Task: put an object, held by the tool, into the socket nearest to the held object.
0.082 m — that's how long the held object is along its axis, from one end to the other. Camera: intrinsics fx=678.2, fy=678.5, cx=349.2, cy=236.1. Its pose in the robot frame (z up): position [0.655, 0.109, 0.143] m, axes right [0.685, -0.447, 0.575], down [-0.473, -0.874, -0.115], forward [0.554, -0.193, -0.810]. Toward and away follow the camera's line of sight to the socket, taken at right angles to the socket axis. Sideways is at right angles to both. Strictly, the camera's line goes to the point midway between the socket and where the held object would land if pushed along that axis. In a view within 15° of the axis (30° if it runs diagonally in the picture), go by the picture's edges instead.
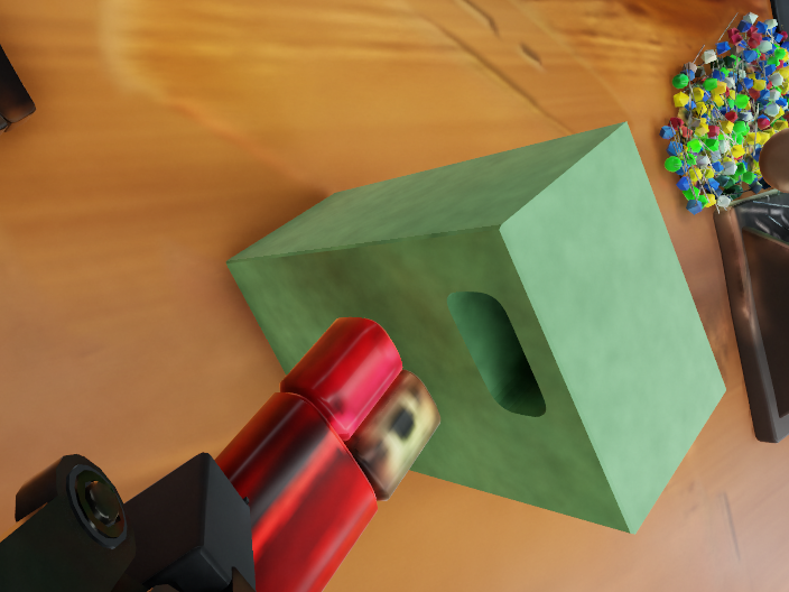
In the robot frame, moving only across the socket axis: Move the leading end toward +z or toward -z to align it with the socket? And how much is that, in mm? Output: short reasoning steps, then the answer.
Move toward the bottom of the picture ≈ 9.0 mm, along [0.00, -0.87, 0.48]
Move away from the viewer ≈ -4.4 mm, along [0.00, -0.48, -0.87]
z: 9.0 × 0.48 + -4.4 × -0.87 = 8.1 mm
Answer: +z, 8.1 mm
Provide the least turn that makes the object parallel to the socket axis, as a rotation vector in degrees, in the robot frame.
[0, -5, -8]
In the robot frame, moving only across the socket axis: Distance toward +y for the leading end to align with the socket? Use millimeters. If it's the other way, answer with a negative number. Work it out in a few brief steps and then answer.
Move toward the bottom of the picture ≈ 9.0 mm, along [0.00, -0.87, 0.48]
Move away from the viewer ≈ -4.4 mm, along [0.00, -0.48, -0.87]
y: 9.0 × -0.87 + -4.4 × -0.48 = -5.7 mm
Answer: -5.7
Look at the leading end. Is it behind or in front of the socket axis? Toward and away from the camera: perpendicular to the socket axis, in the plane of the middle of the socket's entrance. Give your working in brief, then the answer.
Leading end at (394, 365), socket at (496, 354)
Gap along the axis ≈ 11.6 mm
Pushed straight in, it lands at (442, 322)
Its miss has a component of 16.8 px away from the viewer
Scale that way ≈ 3.85 px/mm
Offset = 16.8 / 3.85 = 4.4 mm
Answer: Behind
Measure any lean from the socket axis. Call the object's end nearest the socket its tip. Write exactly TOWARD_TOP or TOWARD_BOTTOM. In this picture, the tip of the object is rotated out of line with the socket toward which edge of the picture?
TOWARD_TOP
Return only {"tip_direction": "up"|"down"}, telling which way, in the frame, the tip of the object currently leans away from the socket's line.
{"tip_direction": "up"}
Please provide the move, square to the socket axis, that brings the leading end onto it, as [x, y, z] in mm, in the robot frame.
[0.0, -5.7, 8.2]
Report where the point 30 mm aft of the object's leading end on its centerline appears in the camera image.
(263, 535)
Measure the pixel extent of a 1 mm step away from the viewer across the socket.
4.0
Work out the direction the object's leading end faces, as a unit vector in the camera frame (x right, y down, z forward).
[0.57, -0.57, 0.59]
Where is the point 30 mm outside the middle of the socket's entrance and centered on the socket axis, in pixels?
(359, 492)
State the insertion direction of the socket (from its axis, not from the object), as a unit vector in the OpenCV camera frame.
[0.69, -0.47, 0.55]
